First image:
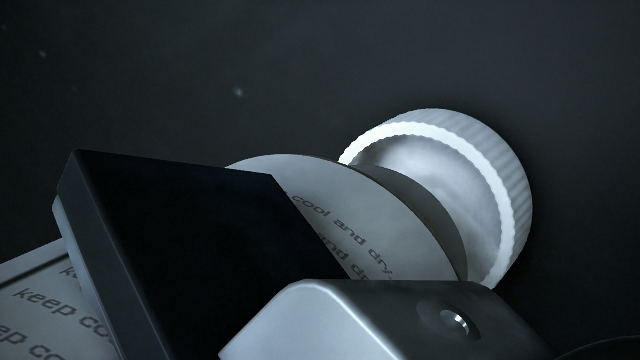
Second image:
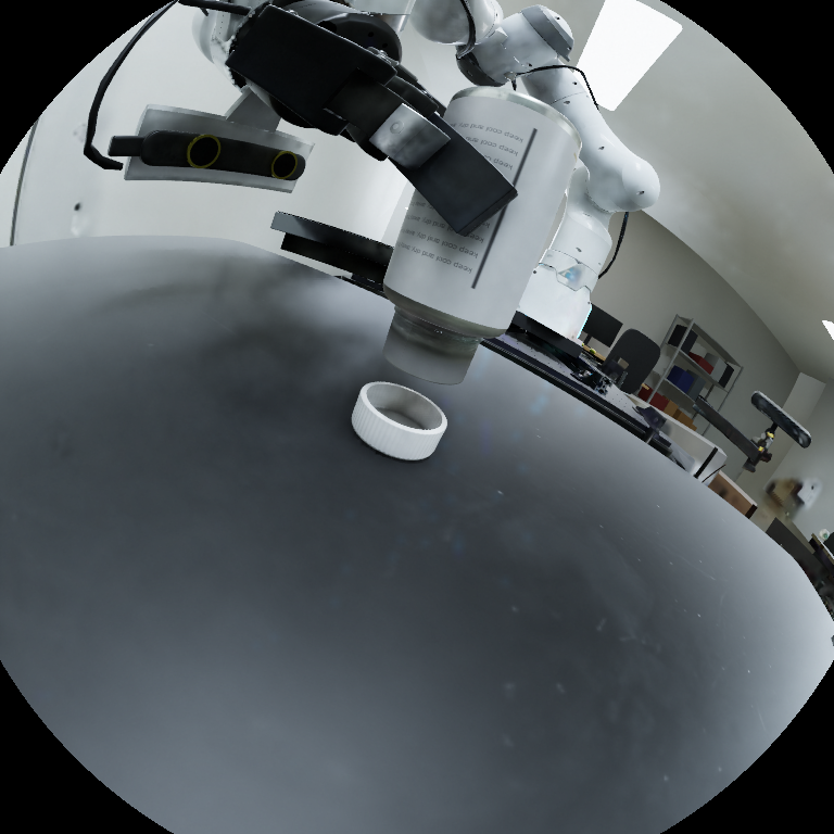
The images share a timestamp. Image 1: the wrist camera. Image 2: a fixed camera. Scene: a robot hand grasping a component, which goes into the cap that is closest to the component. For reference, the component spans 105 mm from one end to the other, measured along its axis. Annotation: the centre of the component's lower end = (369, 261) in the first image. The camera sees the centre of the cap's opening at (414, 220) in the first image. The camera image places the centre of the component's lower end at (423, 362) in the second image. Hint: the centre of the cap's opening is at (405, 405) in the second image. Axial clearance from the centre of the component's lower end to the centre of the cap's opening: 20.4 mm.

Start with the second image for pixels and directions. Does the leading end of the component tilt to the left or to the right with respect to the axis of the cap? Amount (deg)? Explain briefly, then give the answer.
Leading end at (423, 362)
50 mm back along its center line: (468, 244)
If it were straight, that would be at (476, 248)
The difference has a component of 8.2 px to the left
At about 2.72 px/mm, that's 8.2 / 2.72 = 3.0 mm
Its rear end leans asin(3.0 / 50) = 3° that way, so its leading end points to the right
So: Right, 3°
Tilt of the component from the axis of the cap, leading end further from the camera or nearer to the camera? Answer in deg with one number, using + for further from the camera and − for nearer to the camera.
+3
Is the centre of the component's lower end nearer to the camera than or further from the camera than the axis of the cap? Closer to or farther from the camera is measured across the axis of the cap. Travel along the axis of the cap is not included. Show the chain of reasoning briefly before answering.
The second image: leading end at (423, 362), cap at (405, 405)
The first image: leading end at (369, 261), cap at (414, 220)
Let g be the gap along the axis, d the offset away from the second image's camera, and s the offset to the right in the second image
s ≈ -0.1 mm
In the second image it looks 18.8 mm out along the axis: 0.91 g + 0.42 d = 18.8
In the first image it looks 0.5 mm across the axis (down is positive): 0.57 d - 0.82 s = 0.5
Solving: g = 20.3 mm, d = 0.7 mm
So: Further
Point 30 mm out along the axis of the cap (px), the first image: (344, 278)
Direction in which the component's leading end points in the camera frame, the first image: [0.42, -0.24, 0.87]
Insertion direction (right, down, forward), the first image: [0.48, -0.28, 0.83]
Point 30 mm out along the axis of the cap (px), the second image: (433, 342)
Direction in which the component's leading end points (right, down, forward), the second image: [-0.32, 0.81, 0.48]
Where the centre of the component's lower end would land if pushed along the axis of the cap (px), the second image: (405, 404)
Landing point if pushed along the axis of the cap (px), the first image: (414, 223)
